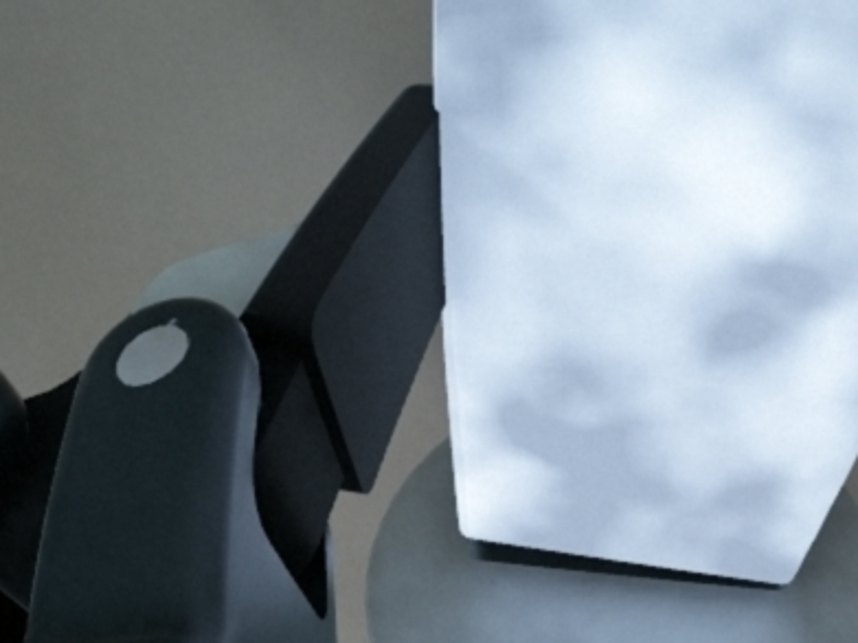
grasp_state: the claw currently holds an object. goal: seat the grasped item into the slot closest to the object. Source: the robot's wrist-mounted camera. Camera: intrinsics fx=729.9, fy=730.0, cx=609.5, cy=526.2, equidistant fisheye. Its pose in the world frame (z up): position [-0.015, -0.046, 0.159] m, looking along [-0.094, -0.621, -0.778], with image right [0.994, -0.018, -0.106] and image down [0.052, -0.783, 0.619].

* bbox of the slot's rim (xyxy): [464, 524, 790, 591]
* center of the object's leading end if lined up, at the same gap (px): [629, 540]

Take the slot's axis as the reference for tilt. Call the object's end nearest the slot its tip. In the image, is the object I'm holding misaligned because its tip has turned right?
No
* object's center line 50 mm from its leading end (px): [685, 270]
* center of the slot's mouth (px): [628, 558]
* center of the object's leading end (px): [627, 550]

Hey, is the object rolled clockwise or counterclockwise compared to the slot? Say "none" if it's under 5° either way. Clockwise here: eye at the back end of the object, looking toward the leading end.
none

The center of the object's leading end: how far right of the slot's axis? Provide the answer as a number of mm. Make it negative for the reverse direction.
-0.2

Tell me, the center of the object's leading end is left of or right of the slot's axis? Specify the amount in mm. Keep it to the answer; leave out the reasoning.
left, 0.2 mm
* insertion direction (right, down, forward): [-0.01, 0.60, 0.80]

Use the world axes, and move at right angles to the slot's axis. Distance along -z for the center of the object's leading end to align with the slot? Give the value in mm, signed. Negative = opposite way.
1.9
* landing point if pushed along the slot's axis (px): [626, 567]

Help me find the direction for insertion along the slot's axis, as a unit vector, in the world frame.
[-0.06, -0.97, -0.26]

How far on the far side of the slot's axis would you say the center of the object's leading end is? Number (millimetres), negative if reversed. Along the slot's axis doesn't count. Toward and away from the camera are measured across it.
-1.9

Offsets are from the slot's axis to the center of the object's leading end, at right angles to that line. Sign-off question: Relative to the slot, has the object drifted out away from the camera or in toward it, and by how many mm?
In toward the camera, 1.9 mm

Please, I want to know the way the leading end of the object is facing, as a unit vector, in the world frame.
[-0.15, -0.96, -0.23]

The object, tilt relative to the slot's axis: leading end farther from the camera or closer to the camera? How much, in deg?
closer, 1°

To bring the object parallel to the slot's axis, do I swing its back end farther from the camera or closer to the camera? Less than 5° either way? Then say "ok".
ok
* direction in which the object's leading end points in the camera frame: [-0.10, 0.61, 0.79]

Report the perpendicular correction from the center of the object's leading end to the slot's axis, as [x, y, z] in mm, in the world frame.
[0.1, 0.5, -1.9]
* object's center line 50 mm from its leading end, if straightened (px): [643, 272]
